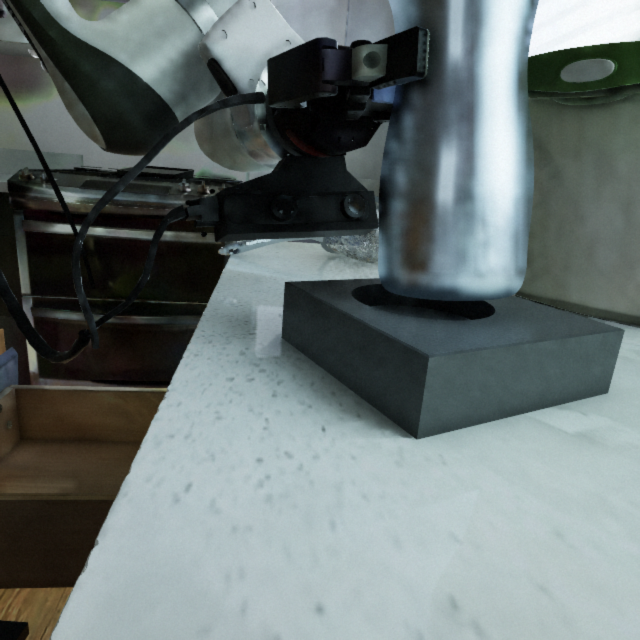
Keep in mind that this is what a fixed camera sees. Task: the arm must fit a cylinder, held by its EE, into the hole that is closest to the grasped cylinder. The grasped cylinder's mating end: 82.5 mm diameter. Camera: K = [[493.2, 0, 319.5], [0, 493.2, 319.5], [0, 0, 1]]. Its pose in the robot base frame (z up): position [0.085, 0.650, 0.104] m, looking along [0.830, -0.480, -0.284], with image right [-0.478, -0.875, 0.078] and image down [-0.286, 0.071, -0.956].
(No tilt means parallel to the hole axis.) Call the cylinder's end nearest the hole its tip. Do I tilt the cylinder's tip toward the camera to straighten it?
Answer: No.
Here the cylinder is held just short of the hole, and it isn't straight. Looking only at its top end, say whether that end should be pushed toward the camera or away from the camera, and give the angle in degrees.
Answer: Toward the camera, 2°
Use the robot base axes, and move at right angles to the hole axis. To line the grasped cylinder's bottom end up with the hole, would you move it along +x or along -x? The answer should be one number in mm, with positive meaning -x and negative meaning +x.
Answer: -7.7
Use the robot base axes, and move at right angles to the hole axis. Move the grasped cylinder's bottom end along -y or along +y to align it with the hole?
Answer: +y
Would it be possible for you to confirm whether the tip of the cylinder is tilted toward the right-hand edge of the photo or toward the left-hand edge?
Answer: It is tilted toward the right-hand edge.
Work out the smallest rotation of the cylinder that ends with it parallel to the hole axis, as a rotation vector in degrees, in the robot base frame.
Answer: [2, -5, 0]
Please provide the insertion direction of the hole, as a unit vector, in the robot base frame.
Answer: [0.00, 0.00, -1.00]
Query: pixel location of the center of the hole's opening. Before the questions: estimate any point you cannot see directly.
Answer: (421, 299)
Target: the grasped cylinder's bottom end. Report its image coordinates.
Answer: (448, 290)
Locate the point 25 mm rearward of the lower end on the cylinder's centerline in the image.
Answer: (450, 247)
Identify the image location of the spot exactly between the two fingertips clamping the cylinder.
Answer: (487, 57)
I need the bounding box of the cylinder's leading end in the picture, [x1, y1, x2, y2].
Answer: [383, 280, 516, 301]
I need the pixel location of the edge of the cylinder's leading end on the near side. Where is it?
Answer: (447, 301)
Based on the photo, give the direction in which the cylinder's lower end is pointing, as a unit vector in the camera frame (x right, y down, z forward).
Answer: [0.00, 0.97, 0.22]
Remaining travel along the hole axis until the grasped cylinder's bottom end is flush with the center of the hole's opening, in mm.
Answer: 7.2 mm
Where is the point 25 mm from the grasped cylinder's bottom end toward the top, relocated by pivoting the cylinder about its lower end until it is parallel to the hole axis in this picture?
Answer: (454, 247)
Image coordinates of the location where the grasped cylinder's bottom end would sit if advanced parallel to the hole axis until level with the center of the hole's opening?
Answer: (446, 301)
